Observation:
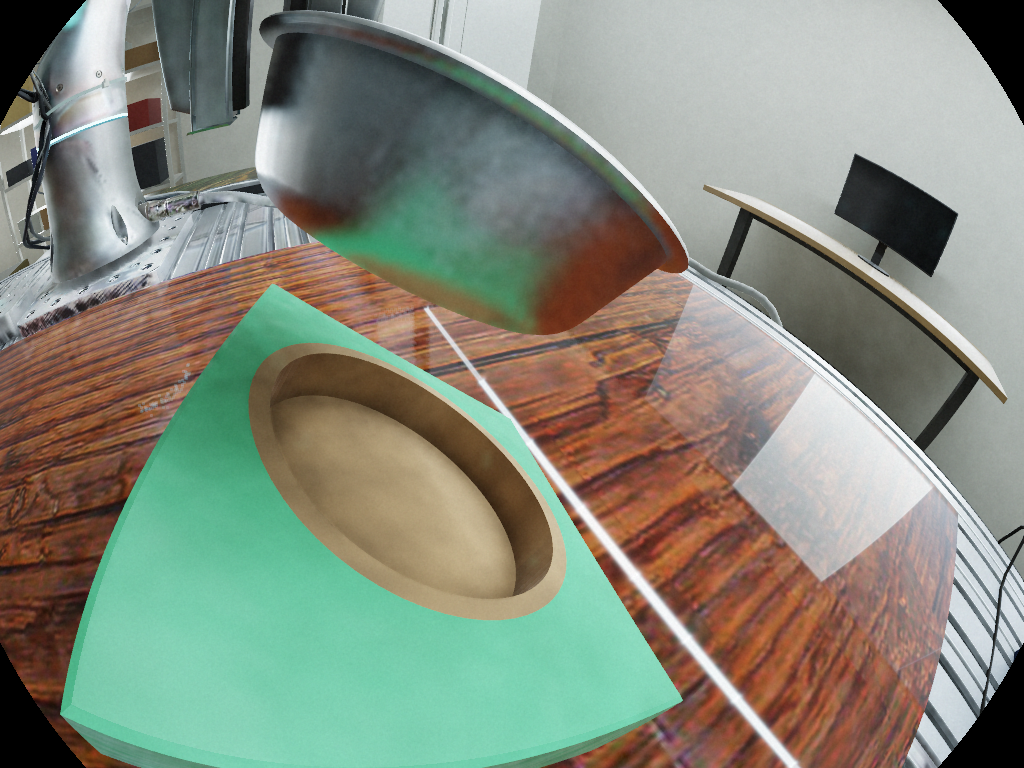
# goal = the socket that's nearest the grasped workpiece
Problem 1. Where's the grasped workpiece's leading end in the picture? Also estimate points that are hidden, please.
[411, 248]
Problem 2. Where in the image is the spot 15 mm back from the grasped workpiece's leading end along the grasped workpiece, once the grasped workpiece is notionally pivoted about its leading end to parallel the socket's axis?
[466, 178]
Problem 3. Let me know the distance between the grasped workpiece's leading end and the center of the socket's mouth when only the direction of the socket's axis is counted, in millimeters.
32 mm
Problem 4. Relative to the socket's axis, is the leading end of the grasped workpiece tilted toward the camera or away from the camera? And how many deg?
away, 8°
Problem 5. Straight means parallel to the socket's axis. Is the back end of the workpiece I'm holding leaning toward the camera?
Yes.
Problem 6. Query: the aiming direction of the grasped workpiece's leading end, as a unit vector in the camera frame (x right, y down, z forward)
[-0.53, 0.77, 0.34]
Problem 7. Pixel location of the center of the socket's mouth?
[426, 456]
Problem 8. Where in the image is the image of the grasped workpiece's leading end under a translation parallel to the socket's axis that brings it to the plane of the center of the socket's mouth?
[317, 393]
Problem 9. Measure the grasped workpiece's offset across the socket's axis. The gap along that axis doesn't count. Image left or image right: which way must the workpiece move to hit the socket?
Image right
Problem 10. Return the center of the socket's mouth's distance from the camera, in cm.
8.2 cm
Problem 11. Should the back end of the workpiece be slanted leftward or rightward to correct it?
It should be slanted rightward.
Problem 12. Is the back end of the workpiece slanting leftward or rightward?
It slants leftward.
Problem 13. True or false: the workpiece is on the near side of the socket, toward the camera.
True
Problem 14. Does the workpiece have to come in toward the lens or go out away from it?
out
